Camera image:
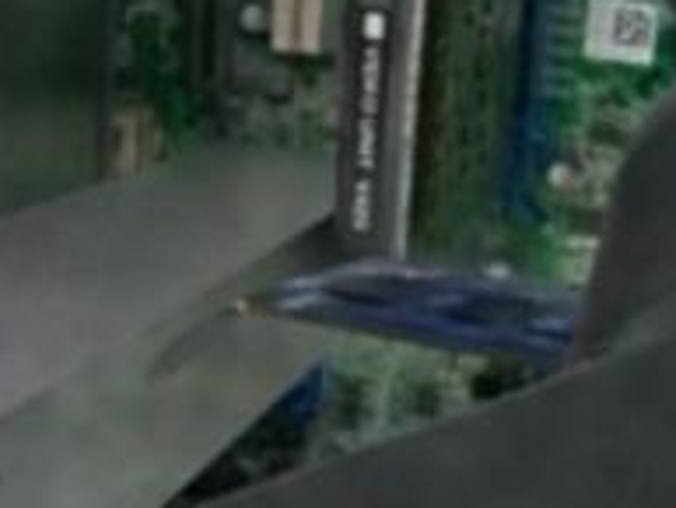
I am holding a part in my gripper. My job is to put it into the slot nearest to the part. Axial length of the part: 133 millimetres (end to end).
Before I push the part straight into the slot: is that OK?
No. Tilt the part's back end 3° up in the image and 16° away from the camera, pivoting on its leading end. Move the part 9 mm down in the image and 1 mm towards the camera. Then guide it straight in.
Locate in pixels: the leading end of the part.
[310, 280]
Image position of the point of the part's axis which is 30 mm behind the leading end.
[528, 321]
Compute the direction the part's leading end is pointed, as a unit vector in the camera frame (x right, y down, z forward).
[-0.93, -0.16, 0.34]
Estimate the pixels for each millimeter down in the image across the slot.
8.1
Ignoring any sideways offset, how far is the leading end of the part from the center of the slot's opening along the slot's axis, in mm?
13 mm
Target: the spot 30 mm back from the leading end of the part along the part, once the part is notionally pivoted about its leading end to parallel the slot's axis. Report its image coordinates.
[548, 310]
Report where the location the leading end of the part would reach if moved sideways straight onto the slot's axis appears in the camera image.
[298, 354]
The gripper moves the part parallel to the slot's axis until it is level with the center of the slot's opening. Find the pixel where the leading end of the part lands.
[209, 267]
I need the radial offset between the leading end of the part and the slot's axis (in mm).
9 mm
